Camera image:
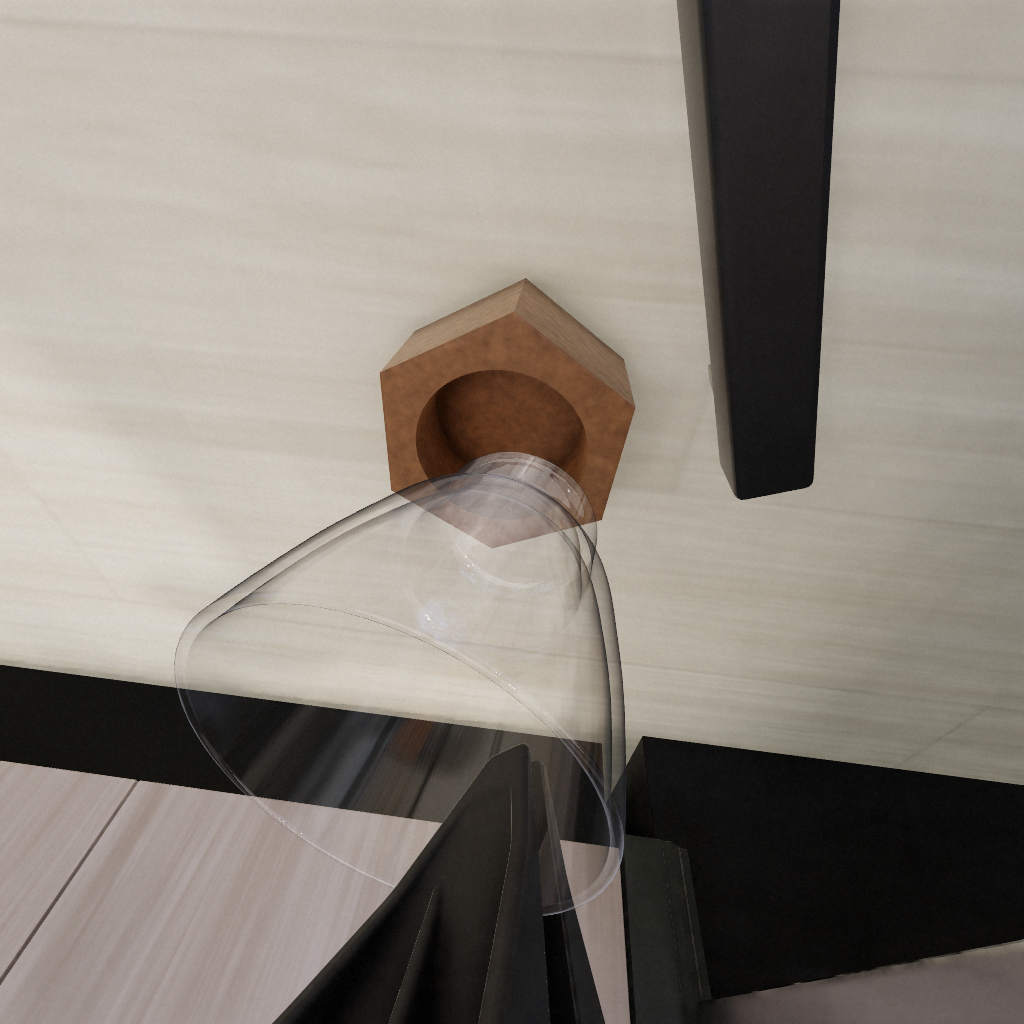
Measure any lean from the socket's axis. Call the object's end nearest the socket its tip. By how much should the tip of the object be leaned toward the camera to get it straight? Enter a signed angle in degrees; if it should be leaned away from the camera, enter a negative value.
9°
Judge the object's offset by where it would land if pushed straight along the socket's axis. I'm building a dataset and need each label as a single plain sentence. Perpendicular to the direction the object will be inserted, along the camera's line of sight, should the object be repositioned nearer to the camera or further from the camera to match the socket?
It should be repositioned nearer to the camera.
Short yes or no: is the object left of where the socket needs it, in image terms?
No
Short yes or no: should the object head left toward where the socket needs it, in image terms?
Yes
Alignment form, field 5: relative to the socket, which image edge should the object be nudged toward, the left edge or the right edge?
Left edge
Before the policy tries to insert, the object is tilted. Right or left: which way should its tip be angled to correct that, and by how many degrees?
Left, 11 degrees
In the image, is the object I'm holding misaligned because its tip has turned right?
Yes
